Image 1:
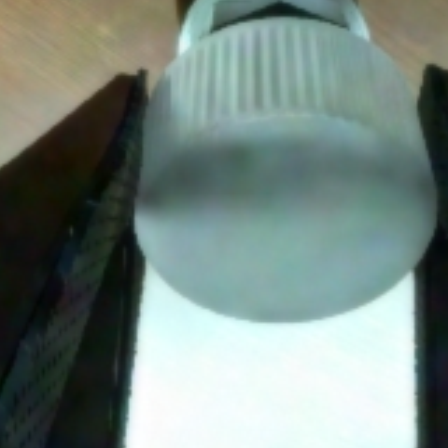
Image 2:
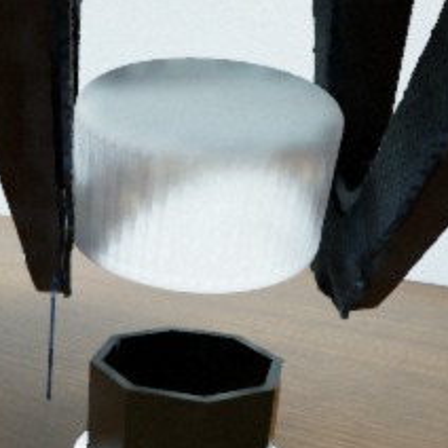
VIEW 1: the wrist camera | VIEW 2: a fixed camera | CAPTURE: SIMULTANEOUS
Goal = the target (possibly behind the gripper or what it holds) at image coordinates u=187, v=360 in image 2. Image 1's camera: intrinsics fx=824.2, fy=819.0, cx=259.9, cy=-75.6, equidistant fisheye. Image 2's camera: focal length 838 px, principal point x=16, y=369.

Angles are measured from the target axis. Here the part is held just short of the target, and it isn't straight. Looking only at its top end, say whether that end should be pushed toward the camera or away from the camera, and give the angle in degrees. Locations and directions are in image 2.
Away from the camera, 14°
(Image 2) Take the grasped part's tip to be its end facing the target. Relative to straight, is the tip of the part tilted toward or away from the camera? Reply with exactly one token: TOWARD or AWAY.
AWAY
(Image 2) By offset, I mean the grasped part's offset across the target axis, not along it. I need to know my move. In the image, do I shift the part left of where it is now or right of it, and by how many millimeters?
Right of it, 1.1 mm
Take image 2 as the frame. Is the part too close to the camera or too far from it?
Too far
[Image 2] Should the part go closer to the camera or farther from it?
Closer
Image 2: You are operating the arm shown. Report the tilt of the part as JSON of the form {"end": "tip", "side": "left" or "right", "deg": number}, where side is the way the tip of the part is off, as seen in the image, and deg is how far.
{"end": "tip", "side": "left", "deg": 3}
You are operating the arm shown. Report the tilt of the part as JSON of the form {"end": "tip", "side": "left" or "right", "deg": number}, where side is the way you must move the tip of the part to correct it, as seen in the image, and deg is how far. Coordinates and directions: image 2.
{"end": "tip", "side": "right", "deg": 3}
